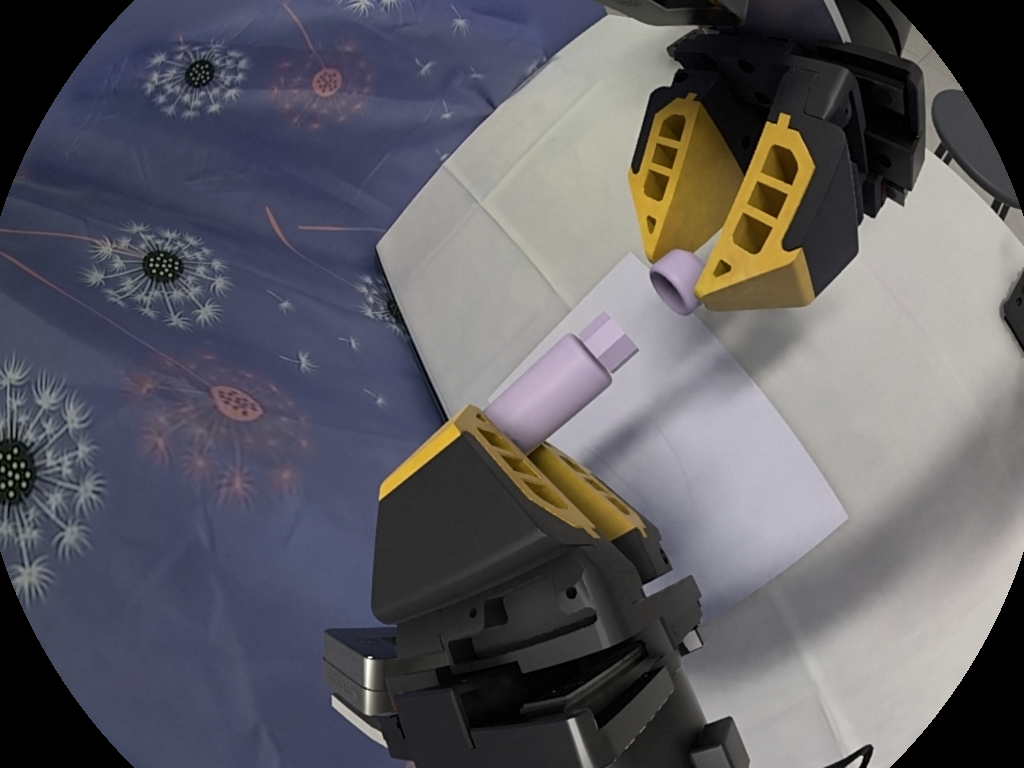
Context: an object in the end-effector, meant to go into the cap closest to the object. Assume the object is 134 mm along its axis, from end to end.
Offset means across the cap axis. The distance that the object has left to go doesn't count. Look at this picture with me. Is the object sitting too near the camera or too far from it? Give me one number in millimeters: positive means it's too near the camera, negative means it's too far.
+9 mm
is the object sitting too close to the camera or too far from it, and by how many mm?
too close to the camera, 9 mm
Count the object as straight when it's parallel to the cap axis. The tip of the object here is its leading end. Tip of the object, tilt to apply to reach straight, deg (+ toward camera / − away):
-10°
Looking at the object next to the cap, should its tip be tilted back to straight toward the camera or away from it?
Its tip should be tilted back away from the camera.
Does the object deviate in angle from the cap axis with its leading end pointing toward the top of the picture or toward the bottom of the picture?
up
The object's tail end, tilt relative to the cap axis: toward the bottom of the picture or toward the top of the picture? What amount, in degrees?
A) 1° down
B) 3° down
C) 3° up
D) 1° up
B
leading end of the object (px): [622, 330]
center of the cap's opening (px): [667, 293]
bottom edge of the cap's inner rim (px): [684, 314]
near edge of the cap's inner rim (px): [675, 287]
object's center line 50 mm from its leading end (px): [509, 430]
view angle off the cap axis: 70°
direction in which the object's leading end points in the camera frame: [0.70, -0.65, -0.29]
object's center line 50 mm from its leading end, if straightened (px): [498, 427]
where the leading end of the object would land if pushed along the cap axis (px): [675, 287]
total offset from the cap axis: 9 mm
